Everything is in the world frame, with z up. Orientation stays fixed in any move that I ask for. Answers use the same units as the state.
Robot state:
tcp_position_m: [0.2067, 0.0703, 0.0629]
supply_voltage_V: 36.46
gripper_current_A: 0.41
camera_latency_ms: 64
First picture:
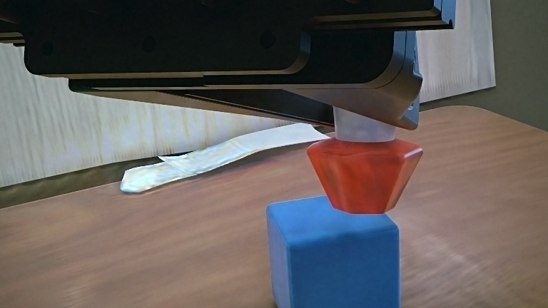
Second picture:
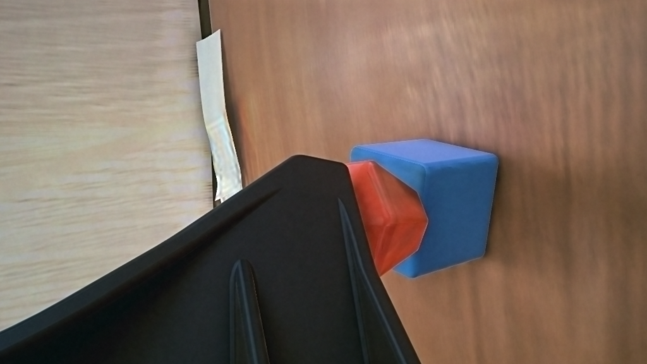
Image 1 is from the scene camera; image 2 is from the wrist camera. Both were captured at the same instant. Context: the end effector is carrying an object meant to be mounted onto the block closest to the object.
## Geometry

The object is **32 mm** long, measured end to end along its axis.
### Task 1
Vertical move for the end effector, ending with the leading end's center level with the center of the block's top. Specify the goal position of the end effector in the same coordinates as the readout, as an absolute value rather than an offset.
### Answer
[0.2067, 0.0703, 0.0543]
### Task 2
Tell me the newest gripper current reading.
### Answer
0.41 A
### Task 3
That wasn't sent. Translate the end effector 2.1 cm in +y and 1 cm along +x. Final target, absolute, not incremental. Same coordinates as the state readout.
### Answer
[0.2167, 0.0913, 0.0629]
